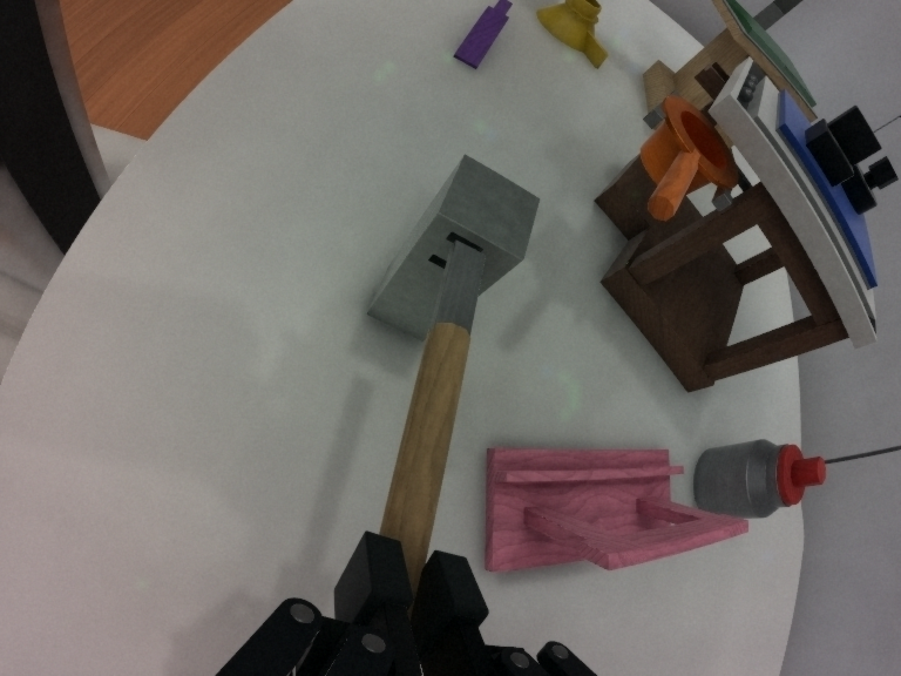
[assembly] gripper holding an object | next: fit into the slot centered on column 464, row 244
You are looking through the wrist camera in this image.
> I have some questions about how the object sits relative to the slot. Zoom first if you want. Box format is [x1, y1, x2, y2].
[350, 170, 560, 380]
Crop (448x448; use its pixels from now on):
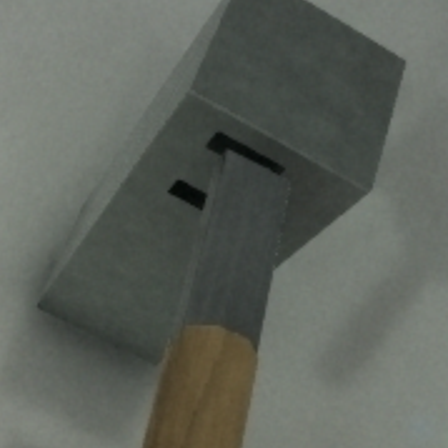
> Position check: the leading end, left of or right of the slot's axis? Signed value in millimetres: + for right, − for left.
1.7
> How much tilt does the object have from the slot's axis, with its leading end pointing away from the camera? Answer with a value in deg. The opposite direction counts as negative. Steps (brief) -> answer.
If it were straight, the object would be seen about 54° from end-on
It's seen about 49° from end-on
Its rear end leans 54 - 49 = 5° toward the camera, so its leading end points away from the camera
Final answer: 5
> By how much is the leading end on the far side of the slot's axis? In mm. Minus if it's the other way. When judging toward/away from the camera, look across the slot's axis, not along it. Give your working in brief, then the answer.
Leading end at [253, 170], slot at [245, 157]
Gap along the axis ≈ 6.9 mm
Pushed straight in, it lands at [267, 132]
Its miss has a component of 30.9 px toward the camera
Scale that way ≈ 4.32 px/mm
Offset = 30.9 / 4.32 = 7.2 mm
Final answer: -7.2
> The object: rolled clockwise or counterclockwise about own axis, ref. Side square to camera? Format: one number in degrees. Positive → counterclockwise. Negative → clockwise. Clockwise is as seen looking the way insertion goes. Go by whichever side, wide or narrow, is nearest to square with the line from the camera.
-22
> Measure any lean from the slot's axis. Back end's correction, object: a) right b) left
b
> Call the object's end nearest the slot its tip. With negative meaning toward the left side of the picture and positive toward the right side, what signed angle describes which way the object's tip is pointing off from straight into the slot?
-6°
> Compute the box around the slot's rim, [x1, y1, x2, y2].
[204, 130, 287, 183]
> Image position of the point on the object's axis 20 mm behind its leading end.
[226, 292]
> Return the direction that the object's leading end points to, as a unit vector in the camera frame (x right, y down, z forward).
[0.19, -0.85, 0.49]
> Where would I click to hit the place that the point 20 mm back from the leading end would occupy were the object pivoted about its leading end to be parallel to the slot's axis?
[208, 293]
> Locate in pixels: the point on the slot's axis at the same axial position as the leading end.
[231, 194]
